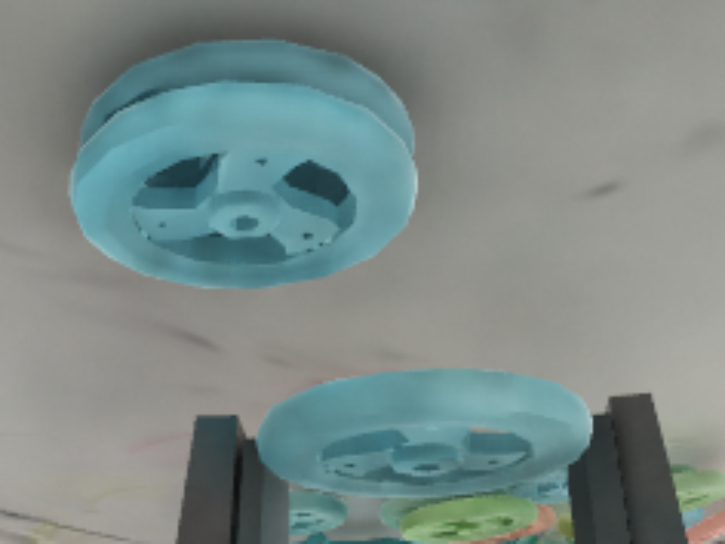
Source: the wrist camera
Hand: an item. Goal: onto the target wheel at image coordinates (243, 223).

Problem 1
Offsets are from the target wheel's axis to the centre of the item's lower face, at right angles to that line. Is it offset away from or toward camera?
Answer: Away
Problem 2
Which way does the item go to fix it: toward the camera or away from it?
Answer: Toward the camera, 14 mm.
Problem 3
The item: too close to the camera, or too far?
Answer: Too far
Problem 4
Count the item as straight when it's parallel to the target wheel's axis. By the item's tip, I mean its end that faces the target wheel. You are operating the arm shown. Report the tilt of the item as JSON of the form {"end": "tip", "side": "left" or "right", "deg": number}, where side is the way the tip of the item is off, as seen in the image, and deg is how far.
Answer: {"end": "tip", "side": "right", "deg": 4}
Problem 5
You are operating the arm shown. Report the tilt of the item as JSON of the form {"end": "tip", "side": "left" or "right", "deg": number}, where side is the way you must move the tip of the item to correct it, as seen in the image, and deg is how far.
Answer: {"end": "tip", "side": "left", "deg": 4}
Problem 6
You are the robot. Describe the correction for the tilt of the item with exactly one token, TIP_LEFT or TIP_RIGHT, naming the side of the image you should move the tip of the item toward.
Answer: TIP_LEFT
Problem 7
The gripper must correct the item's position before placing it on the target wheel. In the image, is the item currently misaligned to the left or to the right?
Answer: To the right
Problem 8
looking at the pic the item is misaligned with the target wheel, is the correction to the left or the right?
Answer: to the left
